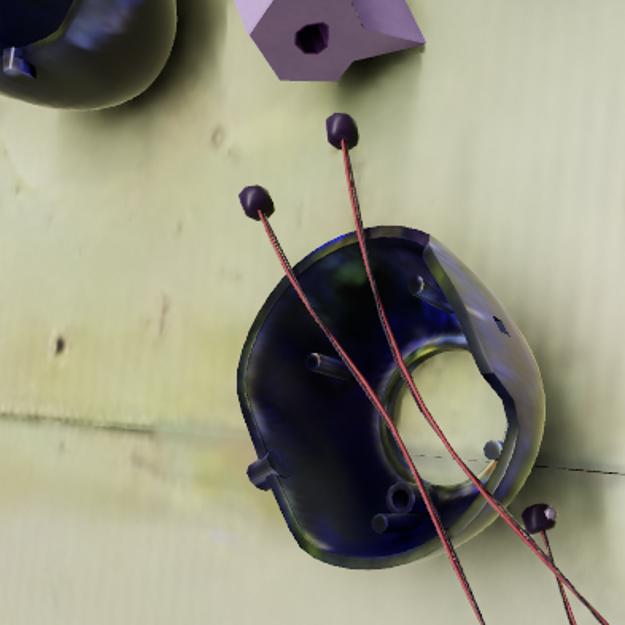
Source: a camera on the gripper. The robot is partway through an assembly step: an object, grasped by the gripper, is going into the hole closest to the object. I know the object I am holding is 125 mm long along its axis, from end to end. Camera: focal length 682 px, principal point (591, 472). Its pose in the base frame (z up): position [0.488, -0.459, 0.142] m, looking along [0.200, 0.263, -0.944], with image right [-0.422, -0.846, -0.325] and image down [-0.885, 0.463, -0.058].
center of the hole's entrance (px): (311, 38)
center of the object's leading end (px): (535, 506)
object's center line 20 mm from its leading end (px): (568, 601)
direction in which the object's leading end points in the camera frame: [-0.33, -0.92, 0.20]
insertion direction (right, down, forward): [-0.42, -0.88, 0.20]
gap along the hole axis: 121 mm
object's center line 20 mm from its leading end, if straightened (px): (577, 597)
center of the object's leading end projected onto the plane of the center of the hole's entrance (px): (329, 50)

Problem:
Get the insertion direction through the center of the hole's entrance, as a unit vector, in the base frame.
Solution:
[1.00, 0.00, 0.00]

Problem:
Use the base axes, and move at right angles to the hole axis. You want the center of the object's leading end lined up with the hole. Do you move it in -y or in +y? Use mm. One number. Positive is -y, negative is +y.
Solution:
-1

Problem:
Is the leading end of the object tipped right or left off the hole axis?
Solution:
right

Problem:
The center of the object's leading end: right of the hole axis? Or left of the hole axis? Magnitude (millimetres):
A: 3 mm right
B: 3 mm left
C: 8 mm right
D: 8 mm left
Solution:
A

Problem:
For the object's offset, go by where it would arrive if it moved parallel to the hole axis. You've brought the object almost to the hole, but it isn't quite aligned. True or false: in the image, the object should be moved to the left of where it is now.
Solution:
True

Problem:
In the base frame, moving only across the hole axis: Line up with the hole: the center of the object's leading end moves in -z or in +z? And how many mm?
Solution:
+z, 5 mm

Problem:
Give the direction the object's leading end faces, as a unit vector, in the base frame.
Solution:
[1.00, -0.09, -0.03]

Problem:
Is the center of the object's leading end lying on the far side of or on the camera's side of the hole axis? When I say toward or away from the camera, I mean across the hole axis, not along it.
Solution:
far side

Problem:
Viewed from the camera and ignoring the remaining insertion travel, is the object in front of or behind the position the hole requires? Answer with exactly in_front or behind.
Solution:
behind

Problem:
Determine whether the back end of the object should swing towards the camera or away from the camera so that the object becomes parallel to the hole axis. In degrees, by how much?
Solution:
0°
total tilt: 6°
